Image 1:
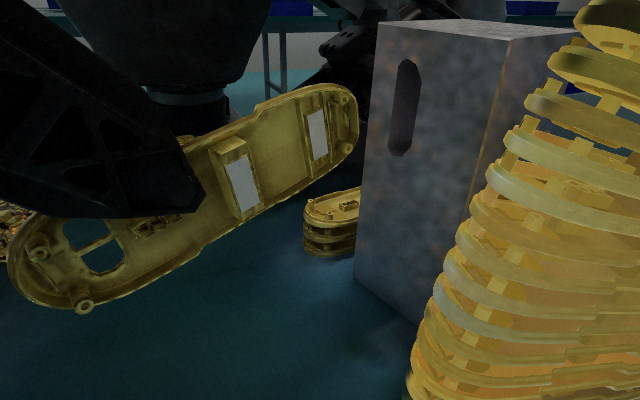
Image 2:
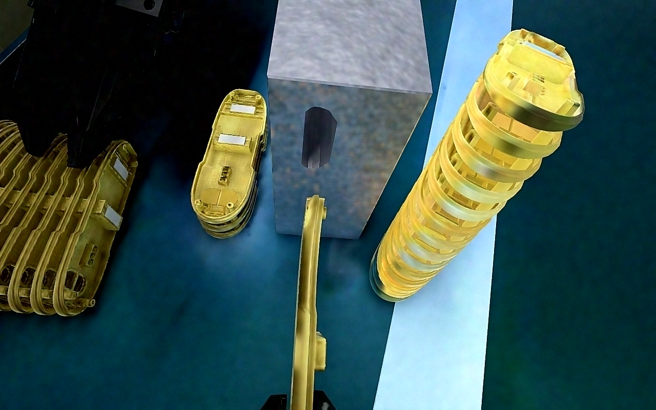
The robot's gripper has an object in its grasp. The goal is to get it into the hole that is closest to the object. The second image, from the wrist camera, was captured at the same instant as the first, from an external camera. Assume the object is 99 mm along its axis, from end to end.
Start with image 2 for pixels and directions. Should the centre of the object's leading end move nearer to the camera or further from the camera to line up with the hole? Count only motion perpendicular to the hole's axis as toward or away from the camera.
Further
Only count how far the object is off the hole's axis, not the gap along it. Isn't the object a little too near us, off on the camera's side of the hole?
Yes
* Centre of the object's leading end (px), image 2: (314, 198)
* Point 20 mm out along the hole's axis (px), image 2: (315, 188)
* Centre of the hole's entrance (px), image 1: (404, 111)
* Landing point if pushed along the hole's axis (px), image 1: (405, 103)
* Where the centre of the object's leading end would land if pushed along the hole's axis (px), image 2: (318, 136)
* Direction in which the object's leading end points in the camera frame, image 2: [0.04, -0.96, 0.26]
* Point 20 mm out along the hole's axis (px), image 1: (366, 121)
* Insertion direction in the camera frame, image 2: [0.03, -0.89, 0.46]
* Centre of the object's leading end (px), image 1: (355, 114)
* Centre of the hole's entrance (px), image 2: (318, 141)
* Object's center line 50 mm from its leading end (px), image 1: (224, 184)
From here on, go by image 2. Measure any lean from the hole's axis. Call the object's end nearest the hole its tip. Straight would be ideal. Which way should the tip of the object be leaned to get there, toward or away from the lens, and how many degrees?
Away from the lens, 12.2°
